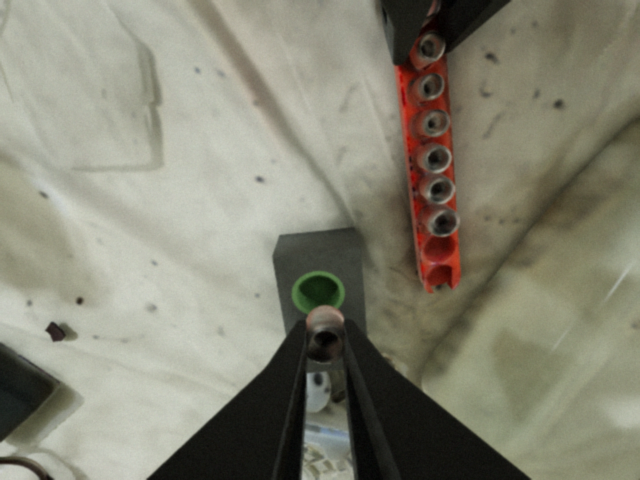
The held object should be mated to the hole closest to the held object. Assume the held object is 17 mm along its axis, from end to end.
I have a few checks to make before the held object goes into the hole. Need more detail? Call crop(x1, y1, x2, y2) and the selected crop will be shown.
crop(250, 270, 380, 400)
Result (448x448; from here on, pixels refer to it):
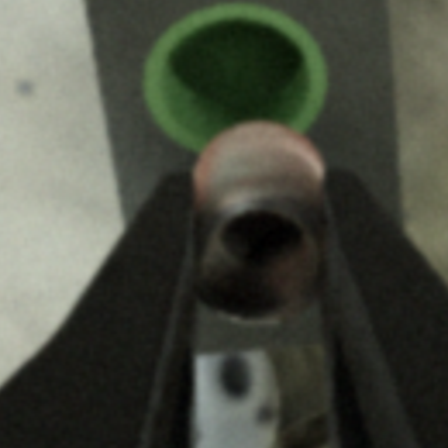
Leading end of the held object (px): [259, 182]
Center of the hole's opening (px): [235, 83]
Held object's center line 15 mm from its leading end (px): [263, 250]
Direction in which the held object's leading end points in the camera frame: [-0.01, -0.17, 0.98]
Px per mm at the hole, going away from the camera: 7.2
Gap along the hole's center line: 20.9 mm
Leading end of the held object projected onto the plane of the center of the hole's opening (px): [256, 83]
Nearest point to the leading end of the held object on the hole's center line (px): [234, 182]

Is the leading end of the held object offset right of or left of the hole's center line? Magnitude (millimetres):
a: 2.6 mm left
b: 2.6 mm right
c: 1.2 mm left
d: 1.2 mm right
b

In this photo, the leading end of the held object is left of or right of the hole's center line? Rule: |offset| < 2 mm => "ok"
Right

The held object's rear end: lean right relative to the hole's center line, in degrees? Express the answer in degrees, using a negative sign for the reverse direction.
0

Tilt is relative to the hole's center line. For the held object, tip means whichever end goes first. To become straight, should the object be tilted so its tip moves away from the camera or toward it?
It should be tilted so its tip moves toward the camera.

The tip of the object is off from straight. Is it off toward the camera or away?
away
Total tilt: 10°
